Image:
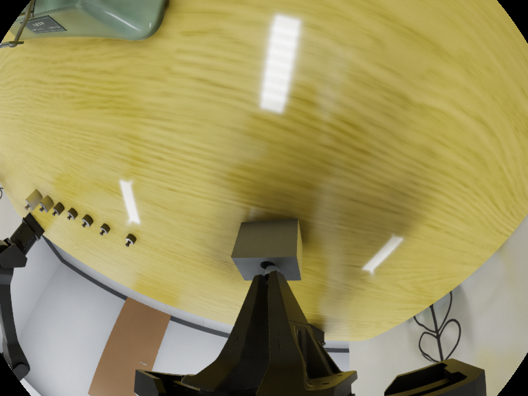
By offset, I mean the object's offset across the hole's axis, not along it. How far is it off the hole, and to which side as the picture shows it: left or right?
3.4 mm to the right
